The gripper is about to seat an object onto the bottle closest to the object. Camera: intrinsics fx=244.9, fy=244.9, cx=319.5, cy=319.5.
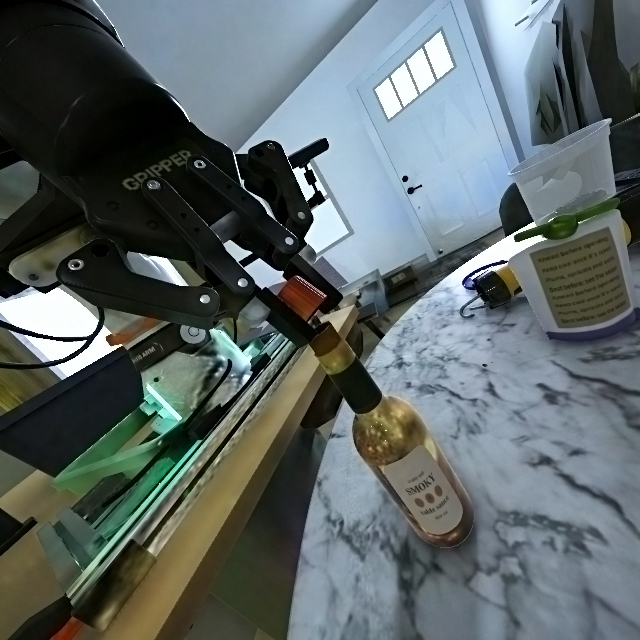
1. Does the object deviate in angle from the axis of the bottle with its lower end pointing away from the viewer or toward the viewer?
Toward

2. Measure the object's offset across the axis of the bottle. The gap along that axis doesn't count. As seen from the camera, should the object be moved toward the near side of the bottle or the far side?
far

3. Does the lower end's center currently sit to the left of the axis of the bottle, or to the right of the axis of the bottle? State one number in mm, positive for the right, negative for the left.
+4.5

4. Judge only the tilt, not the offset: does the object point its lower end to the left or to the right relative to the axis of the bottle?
Right
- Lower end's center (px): (314, 312)
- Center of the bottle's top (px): (317, 330)
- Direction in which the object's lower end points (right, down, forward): [0.78, 0.63, -0.03]
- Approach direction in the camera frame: [0.54, 0.80, 0.26]
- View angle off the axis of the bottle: 74°

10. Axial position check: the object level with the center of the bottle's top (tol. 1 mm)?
No
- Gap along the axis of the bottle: 11.0 mm
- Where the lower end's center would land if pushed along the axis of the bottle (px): (324, 327)
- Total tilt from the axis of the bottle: 23°
